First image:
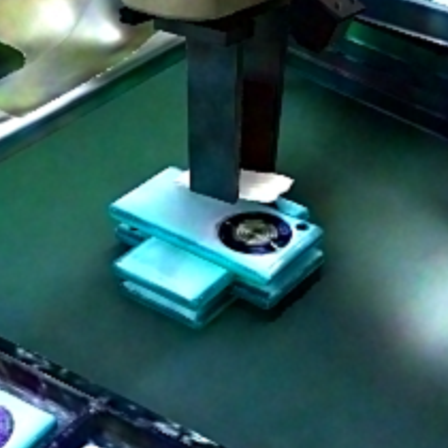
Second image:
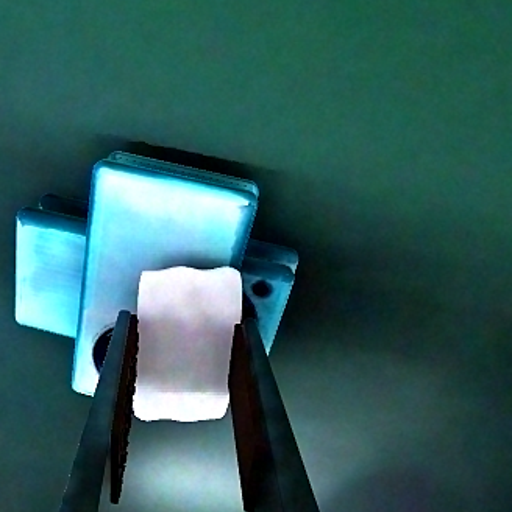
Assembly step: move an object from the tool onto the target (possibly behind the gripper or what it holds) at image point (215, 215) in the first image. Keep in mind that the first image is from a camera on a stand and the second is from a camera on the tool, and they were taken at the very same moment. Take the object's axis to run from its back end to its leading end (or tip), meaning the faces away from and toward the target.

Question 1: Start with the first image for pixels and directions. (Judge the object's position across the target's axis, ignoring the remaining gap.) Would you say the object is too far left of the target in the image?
No
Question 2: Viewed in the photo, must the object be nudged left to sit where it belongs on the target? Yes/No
Yes
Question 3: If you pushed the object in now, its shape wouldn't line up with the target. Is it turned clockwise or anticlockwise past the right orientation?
It's turned anticlockwise past it.
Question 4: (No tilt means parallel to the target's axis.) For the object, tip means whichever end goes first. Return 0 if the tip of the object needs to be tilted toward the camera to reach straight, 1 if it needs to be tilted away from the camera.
1
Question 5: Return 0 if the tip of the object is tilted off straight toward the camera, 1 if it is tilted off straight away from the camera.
0
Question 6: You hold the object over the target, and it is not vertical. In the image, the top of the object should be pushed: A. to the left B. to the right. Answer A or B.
B
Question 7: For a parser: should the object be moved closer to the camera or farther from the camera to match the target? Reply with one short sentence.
It should be moved closer to the camera.
